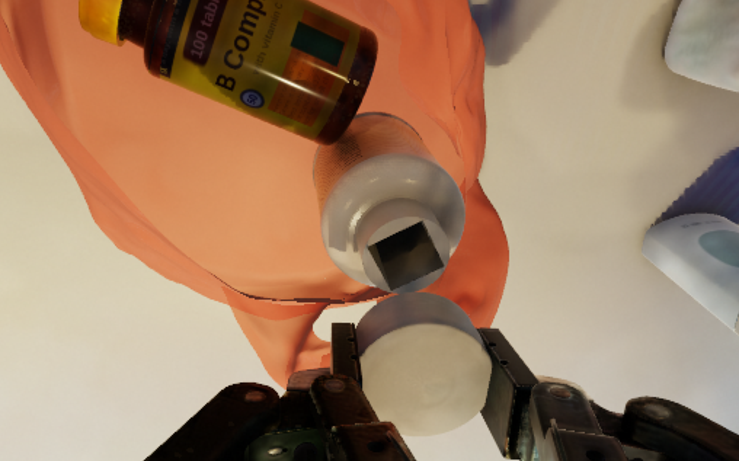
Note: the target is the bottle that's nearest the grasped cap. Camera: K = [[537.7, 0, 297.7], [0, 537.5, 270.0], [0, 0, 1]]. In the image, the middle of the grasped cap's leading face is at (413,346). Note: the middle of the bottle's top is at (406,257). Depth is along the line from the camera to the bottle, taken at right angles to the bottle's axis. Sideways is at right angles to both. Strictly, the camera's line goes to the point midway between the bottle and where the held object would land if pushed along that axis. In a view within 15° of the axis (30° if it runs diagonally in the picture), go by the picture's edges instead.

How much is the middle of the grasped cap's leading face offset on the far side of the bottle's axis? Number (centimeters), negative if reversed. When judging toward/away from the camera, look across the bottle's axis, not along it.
+1.1

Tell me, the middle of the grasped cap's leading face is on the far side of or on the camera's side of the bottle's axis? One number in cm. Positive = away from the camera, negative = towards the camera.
+1.1

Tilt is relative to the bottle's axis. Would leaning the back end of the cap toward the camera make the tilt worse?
Yes
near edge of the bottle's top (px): (392,220)
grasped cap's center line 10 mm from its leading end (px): (417,365)
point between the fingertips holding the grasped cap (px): (411,353)
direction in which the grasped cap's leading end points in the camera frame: [0.05, -0.43, 0.90]
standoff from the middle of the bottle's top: 3.4 cm
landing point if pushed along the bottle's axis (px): (393,288)
